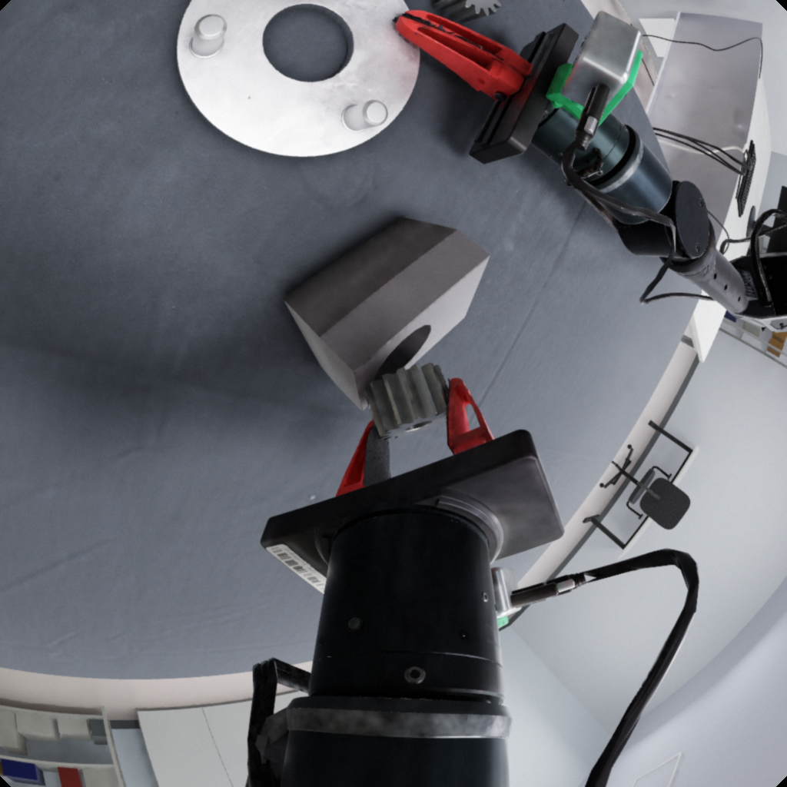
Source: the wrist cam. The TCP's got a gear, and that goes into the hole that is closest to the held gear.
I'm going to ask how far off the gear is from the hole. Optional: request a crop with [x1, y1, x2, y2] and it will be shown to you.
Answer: [300, 280, 450, 430]
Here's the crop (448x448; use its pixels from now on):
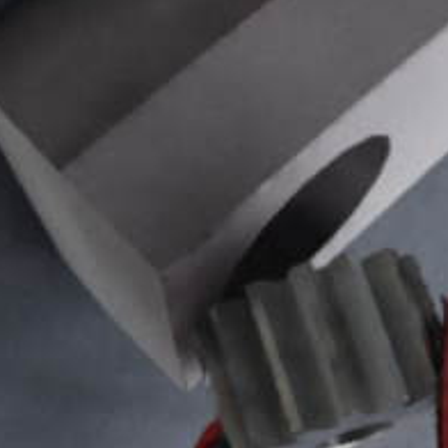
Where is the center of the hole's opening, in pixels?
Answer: [307, 225]
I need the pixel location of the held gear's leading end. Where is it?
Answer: [305, 301]
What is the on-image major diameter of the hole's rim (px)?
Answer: 241
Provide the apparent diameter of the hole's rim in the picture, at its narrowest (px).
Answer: 58
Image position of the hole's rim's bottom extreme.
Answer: [225, 312]
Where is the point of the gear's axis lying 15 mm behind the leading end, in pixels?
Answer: [332, 379]
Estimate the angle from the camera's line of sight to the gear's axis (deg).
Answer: 73
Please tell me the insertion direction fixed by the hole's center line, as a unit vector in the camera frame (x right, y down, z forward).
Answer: [-0.70, -0.69, 0.19]
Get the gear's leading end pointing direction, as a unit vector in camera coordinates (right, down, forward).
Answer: [-0.31, -0.91, 0.26]
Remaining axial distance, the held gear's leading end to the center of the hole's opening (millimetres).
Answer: 9.4 mm
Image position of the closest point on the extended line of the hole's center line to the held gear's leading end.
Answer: [345, 261]
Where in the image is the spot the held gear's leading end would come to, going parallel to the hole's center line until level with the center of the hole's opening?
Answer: [268, 265]
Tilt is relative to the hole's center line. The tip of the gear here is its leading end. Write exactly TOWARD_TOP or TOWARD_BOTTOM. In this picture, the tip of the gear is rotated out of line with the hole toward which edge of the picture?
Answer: TOWARD_TOP
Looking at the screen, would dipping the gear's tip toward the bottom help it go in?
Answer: Yes
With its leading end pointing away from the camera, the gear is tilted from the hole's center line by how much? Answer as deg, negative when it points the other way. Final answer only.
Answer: 8
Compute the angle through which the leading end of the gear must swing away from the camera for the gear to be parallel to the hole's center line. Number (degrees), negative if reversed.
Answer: -8
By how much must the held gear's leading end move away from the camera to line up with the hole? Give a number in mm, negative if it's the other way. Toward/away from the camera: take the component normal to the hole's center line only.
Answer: 0.9
